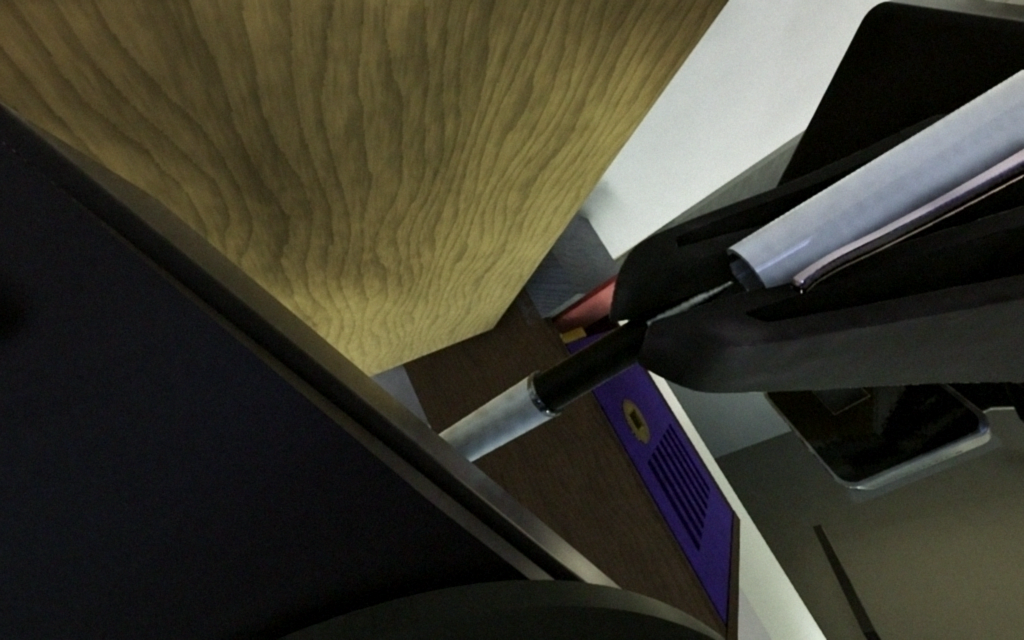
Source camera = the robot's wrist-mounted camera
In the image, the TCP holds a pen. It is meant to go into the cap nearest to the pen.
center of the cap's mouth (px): [745, 274]
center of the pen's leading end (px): [733, 282]
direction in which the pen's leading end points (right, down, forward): [0.69, -0.53, -0.49]
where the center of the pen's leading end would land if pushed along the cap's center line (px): [747, 274]
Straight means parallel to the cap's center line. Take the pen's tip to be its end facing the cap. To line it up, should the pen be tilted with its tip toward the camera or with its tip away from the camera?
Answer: Tilt it 15.3° with its tip away from the camera.
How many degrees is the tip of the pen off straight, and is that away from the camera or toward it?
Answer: 15.3°, toward the camera
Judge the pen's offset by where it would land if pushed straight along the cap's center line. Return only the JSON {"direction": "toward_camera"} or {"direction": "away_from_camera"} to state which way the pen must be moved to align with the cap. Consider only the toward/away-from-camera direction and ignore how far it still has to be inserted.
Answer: {"direction": "away_from_camera"}
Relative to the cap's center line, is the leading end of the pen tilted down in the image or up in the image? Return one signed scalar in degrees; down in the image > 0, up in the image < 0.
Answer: -0.6
